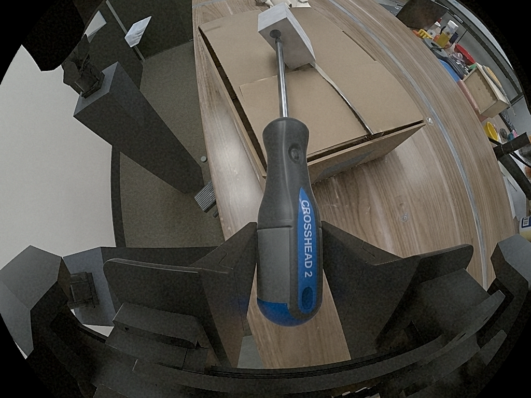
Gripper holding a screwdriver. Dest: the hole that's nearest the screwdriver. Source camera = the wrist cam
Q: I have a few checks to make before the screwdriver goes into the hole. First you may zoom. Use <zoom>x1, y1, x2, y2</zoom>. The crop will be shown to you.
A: <zoom>220, 0, 320, 100</zoom>
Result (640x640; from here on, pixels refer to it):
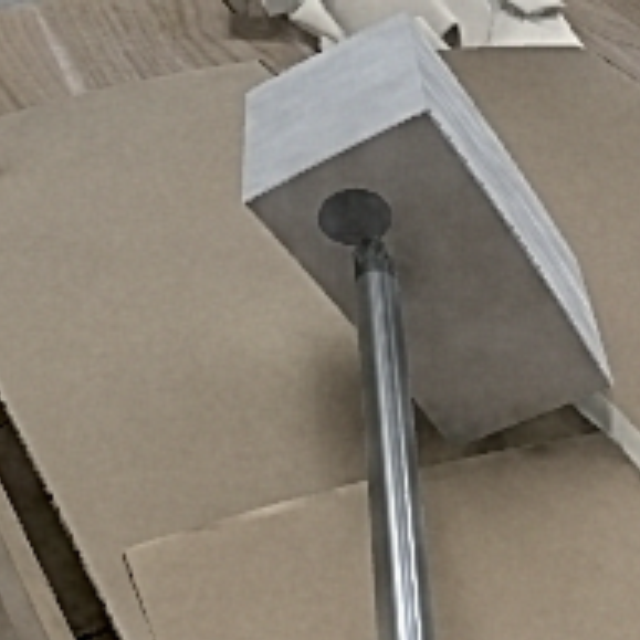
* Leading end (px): (371, 239)
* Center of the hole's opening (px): (355, 217)
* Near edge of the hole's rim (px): (351, 188)
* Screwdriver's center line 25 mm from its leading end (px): (380, 329)
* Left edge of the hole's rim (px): (317, 220)
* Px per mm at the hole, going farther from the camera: 5.5
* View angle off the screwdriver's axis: 30.6°
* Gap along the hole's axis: 3.0 mm
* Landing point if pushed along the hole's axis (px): (370, 230)
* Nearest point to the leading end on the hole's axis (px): (355, 226)
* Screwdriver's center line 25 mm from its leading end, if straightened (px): (380, 330)
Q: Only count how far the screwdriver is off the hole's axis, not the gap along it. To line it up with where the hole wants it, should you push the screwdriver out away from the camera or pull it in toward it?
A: Pull in
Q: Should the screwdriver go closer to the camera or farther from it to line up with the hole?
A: Closer
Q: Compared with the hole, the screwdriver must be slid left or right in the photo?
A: Left
